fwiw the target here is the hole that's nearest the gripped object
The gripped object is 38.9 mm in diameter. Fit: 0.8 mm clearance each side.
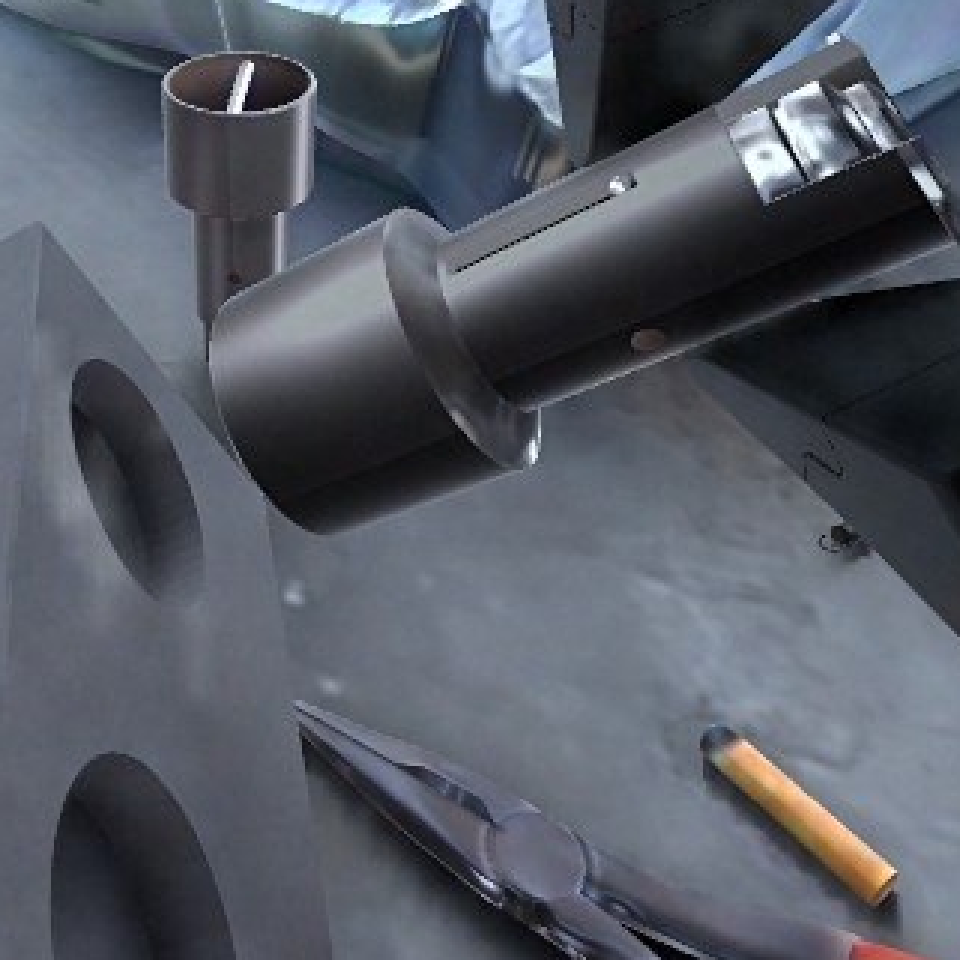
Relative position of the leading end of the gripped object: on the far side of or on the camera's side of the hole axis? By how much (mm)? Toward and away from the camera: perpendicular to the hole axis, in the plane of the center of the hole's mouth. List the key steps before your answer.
Leading end at [291, 410], hole at [141, 479]
Gap along the axis ≈ 25.4 mm
Pushed straight in, it lands at [148, 473]
Its miss has a component of 9.5 px away from the camera
Scale that way ≈ 2.34 px/mm
Offset = 9.5 / 2.34 = 4.1 mm
=> 4.1 mm to the far side
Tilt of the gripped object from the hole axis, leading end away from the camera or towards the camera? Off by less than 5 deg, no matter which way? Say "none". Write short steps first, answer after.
If it were straight, the gripped object would be seen about 77° from end-on
It's seen about 60° from end-on
Its rear end leans 77 - 60 = 17° towards the camera, so its leading end points away from the camera
=> Away
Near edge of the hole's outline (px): [91, 501]
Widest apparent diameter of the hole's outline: 270 px
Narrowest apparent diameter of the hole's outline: 98 px
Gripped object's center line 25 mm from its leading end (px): [430, 348]
